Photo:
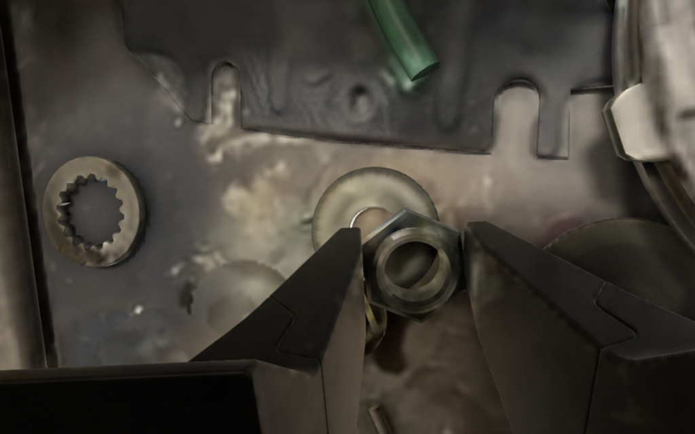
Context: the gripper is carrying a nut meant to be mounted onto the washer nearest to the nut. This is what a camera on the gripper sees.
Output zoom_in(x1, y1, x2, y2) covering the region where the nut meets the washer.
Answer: zoom_in(200, 14, 620, 434)
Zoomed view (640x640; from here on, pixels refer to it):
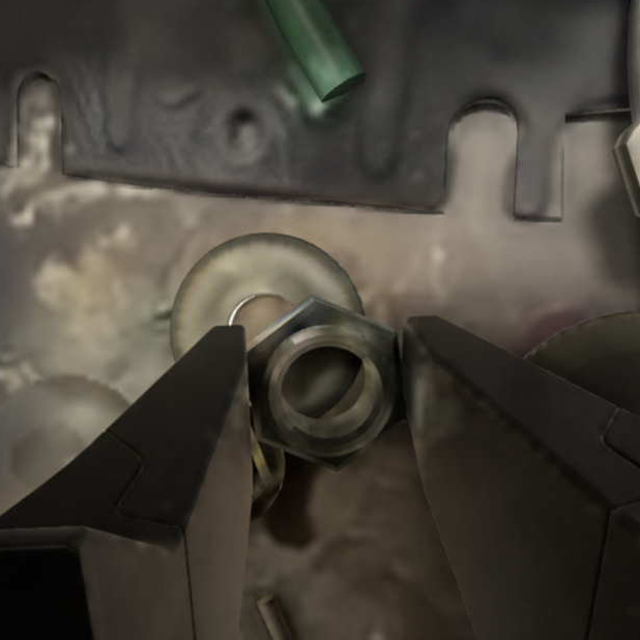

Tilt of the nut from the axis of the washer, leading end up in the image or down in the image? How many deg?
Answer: up, 3°

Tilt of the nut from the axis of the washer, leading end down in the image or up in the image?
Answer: up

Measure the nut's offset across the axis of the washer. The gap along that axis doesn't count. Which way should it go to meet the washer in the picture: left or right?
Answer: Left

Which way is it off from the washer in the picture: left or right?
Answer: Right

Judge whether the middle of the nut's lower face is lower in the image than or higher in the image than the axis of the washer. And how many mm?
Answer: lower, 5.5 mm

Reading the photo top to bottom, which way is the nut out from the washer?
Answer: Toward the bottom

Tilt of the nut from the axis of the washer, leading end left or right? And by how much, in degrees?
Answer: left, 11°

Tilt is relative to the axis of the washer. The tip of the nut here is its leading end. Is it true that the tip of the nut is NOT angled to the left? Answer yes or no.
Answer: no

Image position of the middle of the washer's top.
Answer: [265, 332]

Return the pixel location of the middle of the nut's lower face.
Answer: [321, 376]

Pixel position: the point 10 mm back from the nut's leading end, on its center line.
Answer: [328, 393]

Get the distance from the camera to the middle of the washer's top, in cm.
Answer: 12.6 cm

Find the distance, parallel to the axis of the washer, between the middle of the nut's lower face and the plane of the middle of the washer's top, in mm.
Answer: Unclear from nearly end-on: about 0 to 11 mm. A look from the side would help.

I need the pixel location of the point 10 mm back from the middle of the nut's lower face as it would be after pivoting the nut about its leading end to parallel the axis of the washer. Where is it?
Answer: [312, 388]

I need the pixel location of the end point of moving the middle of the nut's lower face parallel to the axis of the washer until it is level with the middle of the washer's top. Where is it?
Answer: [325, 371]
